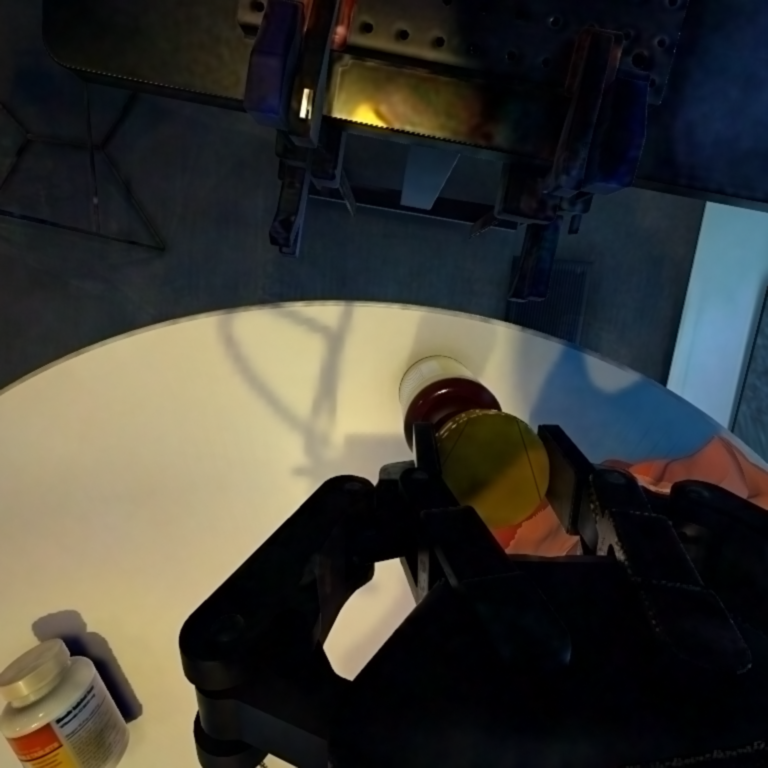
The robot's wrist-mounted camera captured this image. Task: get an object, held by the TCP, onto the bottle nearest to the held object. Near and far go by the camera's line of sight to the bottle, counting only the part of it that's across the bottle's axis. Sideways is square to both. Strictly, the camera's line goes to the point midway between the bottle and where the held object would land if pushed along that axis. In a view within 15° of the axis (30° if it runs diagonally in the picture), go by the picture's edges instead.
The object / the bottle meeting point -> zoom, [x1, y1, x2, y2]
[380, 340, 590, 550]
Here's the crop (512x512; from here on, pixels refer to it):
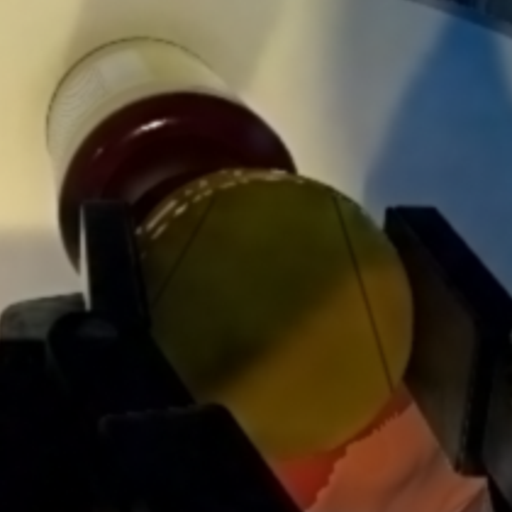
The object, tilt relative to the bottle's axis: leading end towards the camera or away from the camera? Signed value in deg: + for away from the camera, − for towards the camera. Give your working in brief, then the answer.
Leading end at x=249, y=298
10 mm back along its center line: x=263, y=313
If it were straight, that would be at x=264, y=325
The difference has a component of 10.0 px towards the camera
At about 6.51 px/mm, that's 10.0 / 6.51 = 1.5 mm
Its rear end leans asin(1.5 / 10) = 9° that way, so its leading end points away from the camera
Final answer: 9
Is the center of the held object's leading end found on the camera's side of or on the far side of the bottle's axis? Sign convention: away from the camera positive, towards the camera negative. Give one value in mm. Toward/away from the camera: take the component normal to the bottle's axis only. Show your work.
Leading end at x=249, y=298, bottle at x=203, y=258
Gap along the axis ≈ 29.2 mm
Pushed straight on, it lands at x=213, y=235
Its miss has a component of 15.9 px towards the camera
Scale that way ≈ 5.3 px/mm
Offset = 15.9 / 5.3 = 3.0 mm
Final answer: -3.0
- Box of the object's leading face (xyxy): [117, 167, 381, 428]
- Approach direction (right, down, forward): [0.00, -0.21, 0.98]
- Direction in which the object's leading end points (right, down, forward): [0.01, -0.04, 1.00]
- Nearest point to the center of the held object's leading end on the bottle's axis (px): x=237, y=324
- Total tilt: 10 deg
